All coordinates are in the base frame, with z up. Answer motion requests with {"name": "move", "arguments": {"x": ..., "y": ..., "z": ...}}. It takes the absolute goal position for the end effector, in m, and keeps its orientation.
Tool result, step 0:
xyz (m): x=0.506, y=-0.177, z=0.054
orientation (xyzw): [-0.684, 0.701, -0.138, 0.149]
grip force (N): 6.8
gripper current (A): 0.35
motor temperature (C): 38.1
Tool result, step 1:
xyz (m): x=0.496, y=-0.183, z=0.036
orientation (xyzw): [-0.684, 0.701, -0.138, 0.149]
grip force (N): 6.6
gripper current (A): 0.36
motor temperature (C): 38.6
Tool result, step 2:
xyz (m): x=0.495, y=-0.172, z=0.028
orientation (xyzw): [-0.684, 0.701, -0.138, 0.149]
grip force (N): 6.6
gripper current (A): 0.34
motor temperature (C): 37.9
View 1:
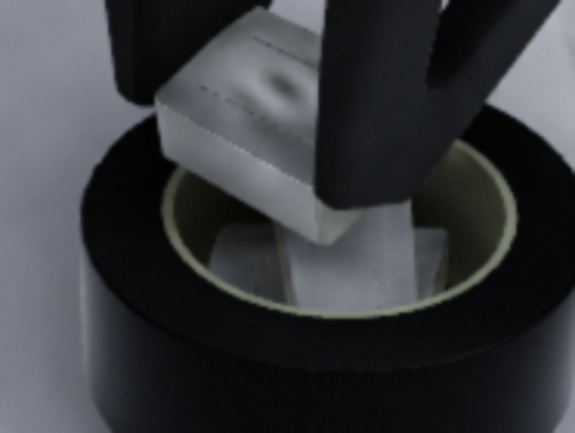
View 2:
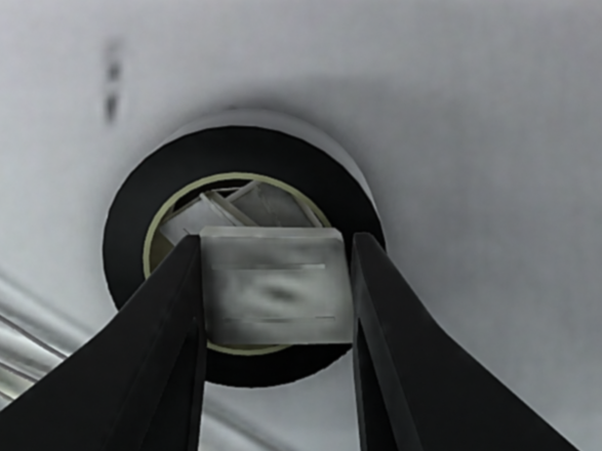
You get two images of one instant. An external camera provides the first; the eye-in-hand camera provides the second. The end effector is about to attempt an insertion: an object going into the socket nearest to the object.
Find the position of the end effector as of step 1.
x=0.496, y=-0.183, z=0.036

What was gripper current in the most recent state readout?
0.34 A

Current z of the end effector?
0.028
